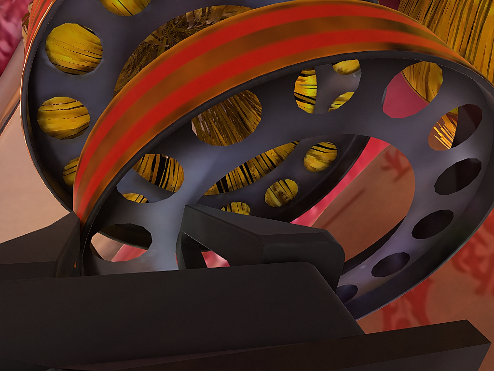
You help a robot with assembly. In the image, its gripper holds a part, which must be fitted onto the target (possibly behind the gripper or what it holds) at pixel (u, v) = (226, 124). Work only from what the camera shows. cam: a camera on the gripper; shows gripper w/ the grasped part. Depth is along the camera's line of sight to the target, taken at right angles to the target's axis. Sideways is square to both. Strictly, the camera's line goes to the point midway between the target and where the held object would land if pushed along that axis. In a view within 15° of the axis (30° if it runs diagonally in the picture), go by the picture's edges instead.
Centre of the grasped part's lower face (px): (281, 192)
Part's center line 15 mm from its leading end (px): (293, 218)
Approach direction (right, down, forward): [-0.32, -0.61, 0.72]
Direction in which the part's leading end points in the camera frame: [-0.27, -0.70, 0.67]
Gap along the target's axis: 33 mm
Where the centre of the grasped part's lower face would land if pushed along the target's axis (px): (255, 149)
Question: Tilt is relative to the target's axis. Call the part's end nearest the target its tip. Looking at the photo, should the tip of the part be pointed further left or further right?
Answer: It should be pointed further left.
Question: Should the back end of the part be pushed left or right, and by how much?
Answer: Right, 4.7°
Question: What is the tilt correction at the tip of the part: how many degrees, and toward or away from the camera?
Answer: 4.2° away from the camera
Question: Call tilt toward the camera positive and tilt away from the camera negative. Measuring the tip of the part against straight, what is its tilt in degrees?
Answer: +4.2°
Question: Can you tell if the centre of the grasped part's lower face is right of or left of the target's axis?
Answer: Right
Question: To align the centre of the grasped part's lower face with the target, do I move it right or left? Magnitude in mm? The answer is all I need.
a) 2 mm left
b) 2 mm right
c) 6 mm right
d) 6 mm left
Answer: d
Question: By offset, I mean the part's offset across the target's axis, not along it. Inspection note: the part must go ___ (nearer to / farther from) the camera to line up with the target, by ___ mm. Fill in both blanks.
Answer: Nearer to, 21 mm
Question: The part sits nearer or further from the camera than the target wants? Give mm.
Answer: Further, 21 mm.
